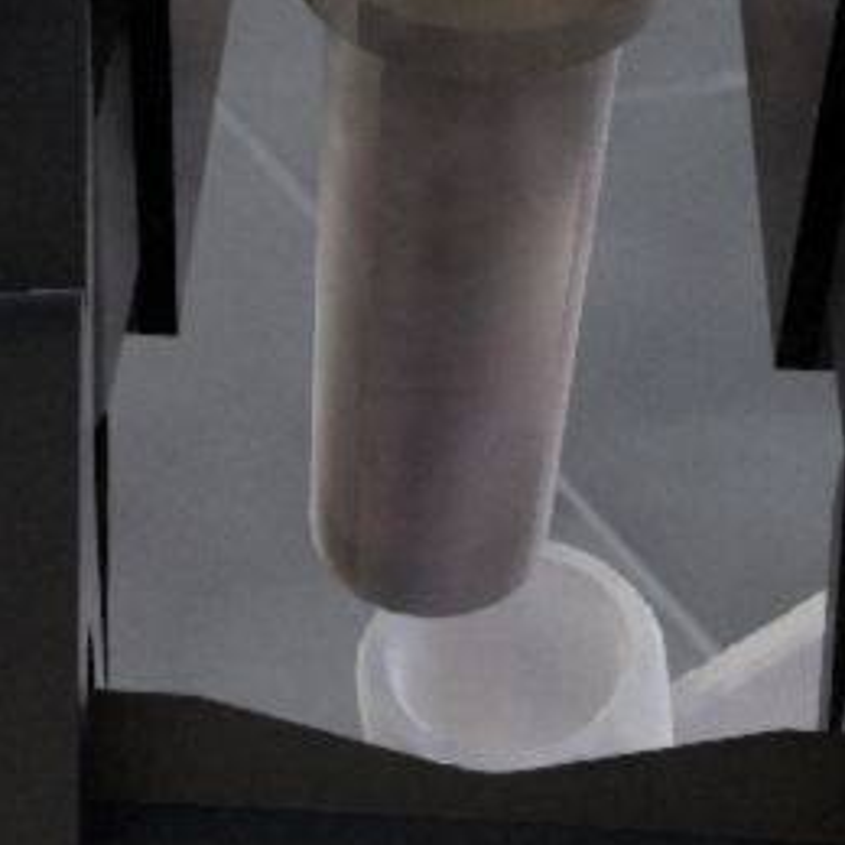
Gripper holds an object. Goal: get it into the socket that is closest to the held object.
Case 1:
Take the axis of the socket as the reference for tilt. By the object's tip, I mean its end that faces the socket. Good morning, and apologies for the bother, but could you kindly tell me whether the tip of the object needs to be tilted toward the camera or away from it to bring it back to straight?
Toward

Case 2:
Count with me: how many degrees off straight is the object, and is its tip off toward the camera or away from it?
5 degrees, away from the camera.

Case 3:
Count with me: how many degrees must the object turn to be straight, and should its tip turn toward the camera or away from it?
5 degrees, toward the camera.

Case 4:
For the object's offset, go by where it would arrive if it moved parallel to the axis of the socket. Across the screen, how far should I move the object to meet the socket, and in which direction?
4 mm to the right

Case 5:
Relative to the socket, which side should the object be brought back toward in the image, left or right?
Right

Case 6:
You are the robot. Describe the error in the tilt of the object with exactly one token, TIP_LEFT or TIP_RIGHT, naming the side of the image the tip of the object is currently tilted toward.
TIP_LEFT

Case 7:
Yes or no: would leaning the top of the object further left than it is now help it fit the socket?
yes

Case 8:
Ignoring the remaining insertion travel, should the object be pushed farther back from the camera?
Yes.

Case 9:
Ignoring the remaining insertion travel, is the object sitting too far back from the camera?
No.
